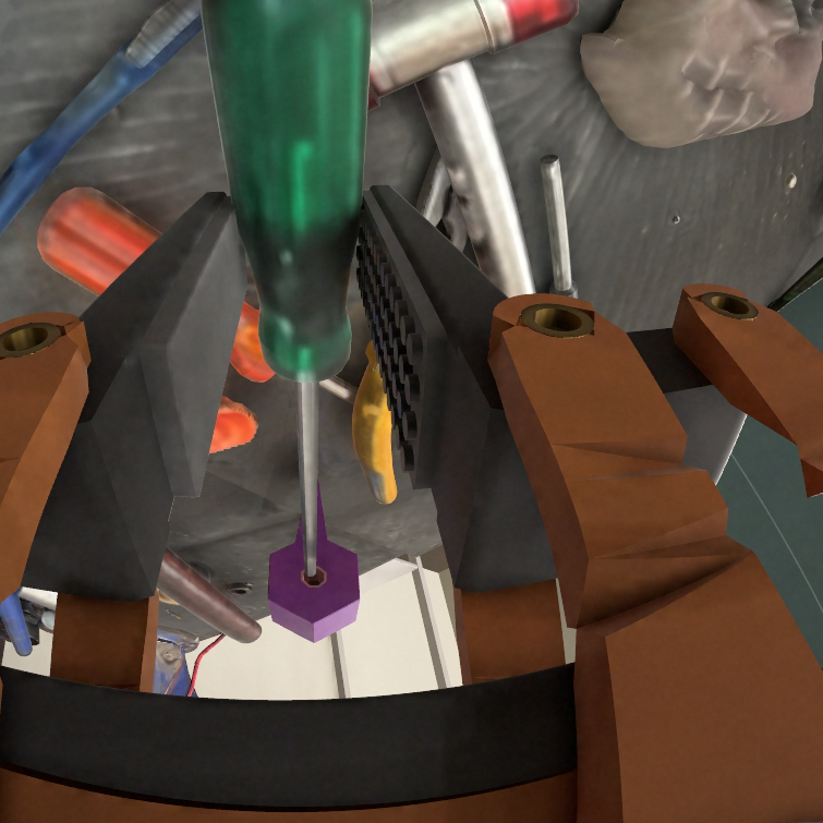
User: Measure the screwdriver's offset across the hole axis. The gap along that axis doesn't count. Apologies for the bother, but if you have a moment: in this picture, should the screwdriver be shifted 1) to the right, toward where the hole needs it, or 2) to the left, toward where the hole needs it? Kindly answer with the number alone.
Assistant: 1
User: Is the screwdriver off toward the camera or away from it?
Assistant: toward
